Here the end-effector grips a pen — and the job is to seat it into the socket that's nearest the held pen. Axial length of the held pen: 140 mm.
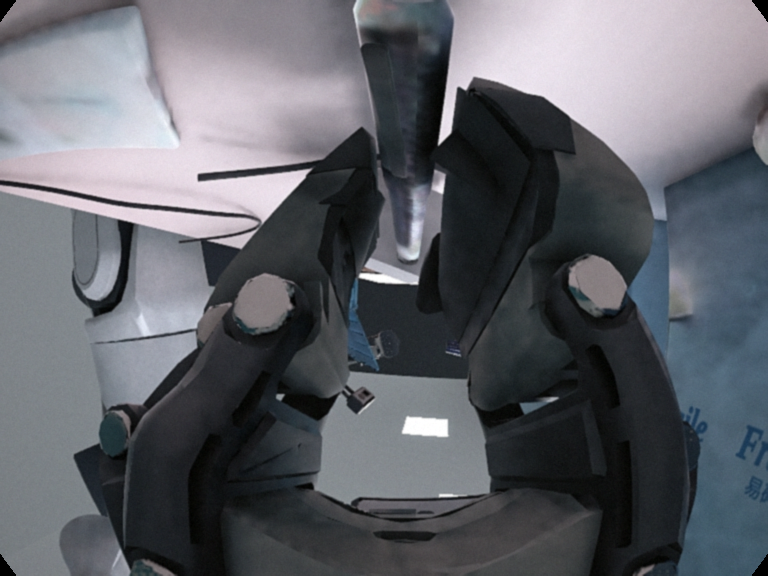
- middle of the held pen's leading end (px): (408, 257)
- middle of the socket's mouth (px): (407, 257)
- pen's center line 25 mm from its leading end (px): (407, 244)
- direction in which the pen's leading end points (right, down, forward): [0.08, 0.12, 0.99]
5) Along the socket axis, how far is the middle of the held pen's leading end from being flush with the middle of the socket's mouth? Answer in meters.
Can't tell exactly from nearly end-on: roughly 0.0000 to 0.0060 m. A side view would help.
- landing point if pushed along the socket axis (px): (407, 257)
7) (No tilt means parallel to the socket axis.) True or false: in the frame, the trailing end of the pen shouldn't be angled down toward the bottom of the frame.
False
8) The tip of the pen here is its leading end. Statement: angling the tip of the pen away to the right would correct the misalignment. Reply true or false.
false
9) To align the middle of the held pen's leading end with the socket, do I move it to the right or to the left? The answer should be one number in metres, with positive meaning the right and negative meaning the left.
0.0000
